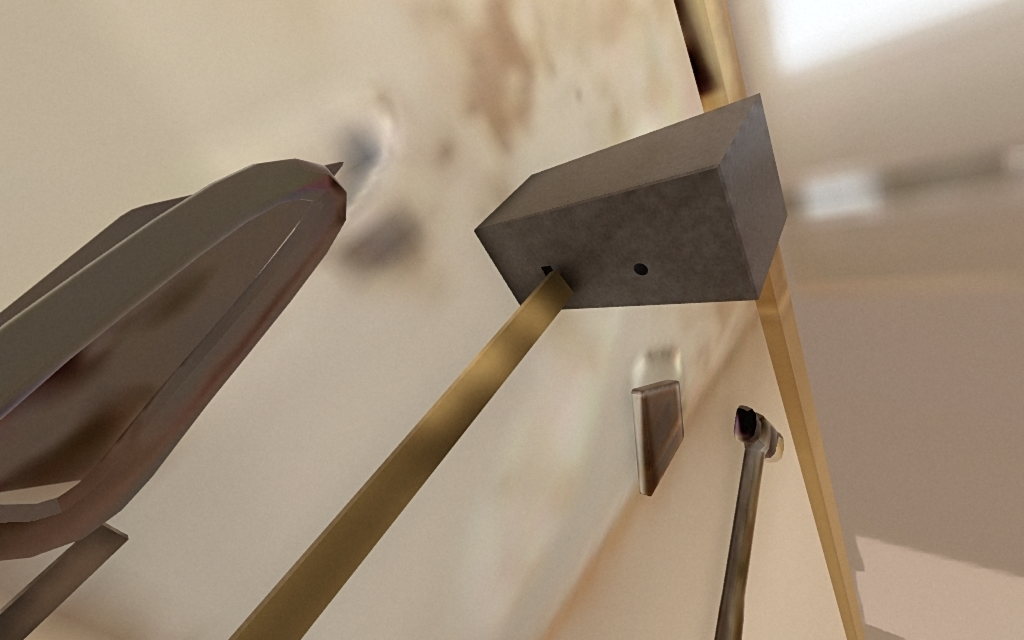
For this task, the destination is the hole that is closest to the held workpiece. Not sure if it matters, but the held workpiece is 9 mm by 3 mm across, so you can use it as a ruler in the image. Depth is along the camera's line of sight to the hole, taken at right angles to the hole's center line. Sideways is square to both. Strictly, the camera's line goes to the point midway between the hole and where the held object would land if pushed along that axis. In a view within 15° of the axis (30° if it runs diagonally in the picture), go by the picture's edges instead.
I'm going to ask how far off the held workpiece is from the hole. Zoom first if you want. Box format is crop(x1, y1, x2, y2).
crop(500, 240, 620, 360)
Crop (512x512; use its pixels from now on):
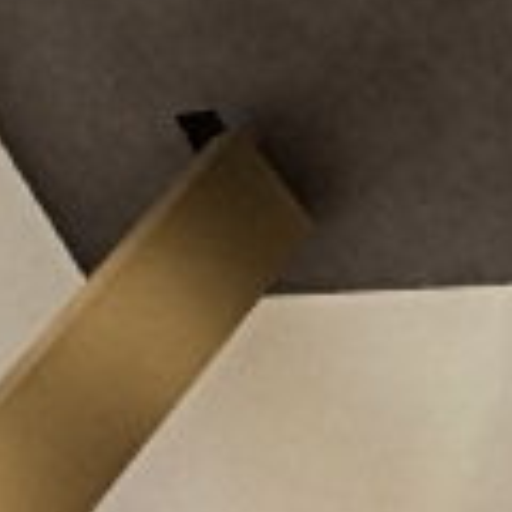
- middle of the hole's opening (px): (225, 168)
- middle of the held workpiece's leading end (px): (264, 182)
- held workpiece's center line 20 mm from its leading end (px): (106, 372)
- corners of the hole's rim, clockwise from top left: (173, 115), (214, 109), (276, 221), (235, 224)
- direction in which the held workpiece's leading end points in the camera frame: [0.56, -0.64, 0.53]
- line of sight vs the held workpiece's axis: 50.3°
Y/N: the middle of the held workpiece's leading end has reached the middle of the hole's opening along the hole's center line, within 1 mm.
yes
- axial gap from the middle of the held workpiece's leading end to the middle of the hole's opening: 0.4 mm
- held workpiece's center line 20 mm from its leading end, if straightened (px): (117, 378)
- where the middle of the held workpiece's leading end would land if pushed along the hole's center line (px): (267, 179)
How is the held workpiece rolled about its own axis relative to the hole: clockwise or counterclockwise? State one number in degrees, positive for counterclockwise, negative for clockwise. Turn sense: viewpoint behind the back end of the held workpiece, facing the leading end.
13.2
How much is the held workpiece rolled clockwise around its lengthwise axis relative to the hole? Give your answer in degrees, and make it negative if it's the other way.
-13.2
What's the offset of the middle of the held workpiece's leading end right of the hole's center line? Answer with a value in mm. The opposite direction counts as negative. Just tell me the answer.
2.8
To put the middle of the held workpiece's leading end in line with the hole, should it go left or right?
left
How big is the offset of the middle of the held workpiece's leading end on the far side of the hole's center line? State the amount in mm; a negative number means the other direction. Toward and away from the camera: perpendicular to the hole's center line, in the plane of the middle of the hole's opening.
-1.8
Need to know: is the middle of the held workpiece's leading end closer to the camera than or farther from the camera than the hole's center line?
closer
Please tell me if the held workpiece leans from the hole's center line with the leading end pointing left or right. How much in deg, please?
right, 2.1°
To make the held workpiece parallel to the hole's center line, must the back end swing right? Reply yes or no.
yes
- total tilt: 2.2°
